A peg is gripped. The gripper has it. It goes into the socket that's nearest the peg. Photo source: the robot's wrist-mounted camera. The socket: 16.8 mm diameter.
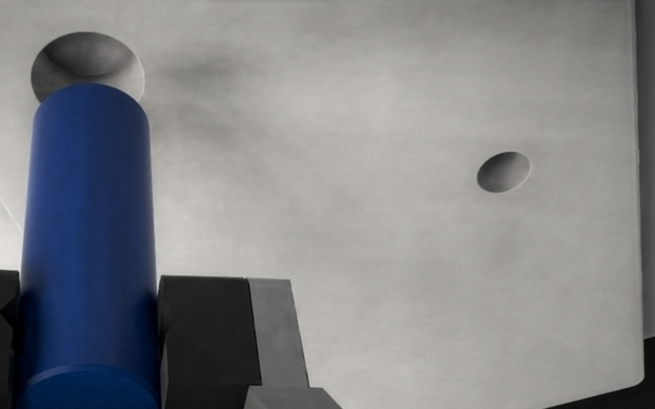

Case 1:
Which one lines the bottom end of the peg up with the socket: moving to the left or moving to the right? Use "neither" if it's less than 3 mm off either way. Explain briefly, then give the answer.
Leading end at (91, 129), socket at (88, 81)
Gap along the axis ≈ 16.1 mm
Pushed straight in, it lands at (91, 62)
Its miss has a component of 3.4 px to the right
Scale that way ≈ 6.7 px/mm
Offset = 3.4 / 6.7 = 0.5 mm
=> neither
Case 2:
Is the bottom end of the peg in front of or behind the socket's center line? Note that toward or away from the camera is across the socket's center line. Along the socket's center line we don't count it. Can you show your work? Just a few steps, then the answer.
Leading end at (91, 129), socket at (88, 81)
Gap along the axis ≈ 16.1 mm
Pushed straight in, it lands at (91, 62)
Its miss has a component of 18.4 px toward the viewer
Scale that way ≈ 5.6 px/mm
Offset = 18.4 / 5.6 = 3.3 mm
=> In front
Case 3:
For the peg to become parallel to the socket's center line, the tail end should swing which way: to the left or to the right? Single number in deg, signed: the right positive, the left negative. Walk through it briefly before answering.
Leading end at (91, 129)
30 mm back along its center line: (88, 285)
If it were straight, that would be at (91, 285)
The difference has a component of 2.1 px to the left
At about 8.49 px/mm, that's 2.1 / 8.49 = 0.2 mm
Its tail end leans asin(0.2 / 30) = 0° that way
=> 0
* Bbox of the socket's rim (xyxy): [32, 32, 143, 125]
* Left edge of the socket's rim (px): (31, 79)
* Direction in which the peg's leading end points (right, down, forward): [-0.08, -0.73, 0.68]
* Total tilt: 0 degrees
